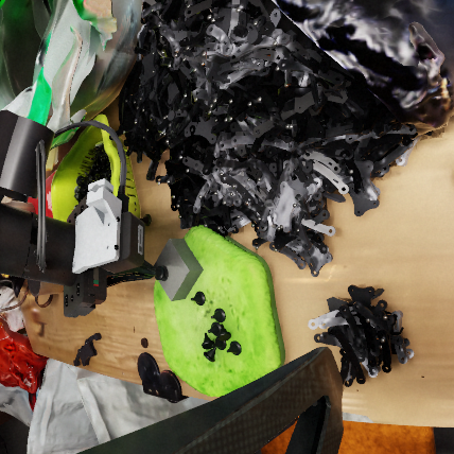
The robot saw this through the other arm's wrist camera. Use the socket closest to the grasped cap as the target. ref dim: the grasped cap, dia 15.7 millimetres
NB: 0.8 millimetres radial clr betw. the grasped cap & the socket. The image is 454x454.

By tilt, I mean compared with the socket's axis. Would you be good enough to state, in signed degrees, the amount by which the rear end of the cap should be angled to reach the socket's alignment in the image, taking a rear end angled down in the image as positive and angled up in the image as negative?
+17°
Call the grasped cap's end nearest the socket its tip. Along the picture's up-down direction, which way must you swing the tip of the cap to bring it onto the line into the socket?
Upward
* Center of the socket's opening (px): (163, 273)
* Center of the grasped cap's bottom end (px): (160, 273)
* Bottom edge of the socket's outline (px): (164, 281)
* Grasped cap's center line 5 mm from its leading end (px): (157, 272)
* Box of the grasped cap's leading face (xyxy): [156, 266, 165, 280]
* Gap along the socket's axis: 4.6 mm
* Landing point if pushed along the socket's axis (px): (163, 273)
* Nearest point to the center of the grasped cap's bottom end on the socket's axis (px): (160, 273)
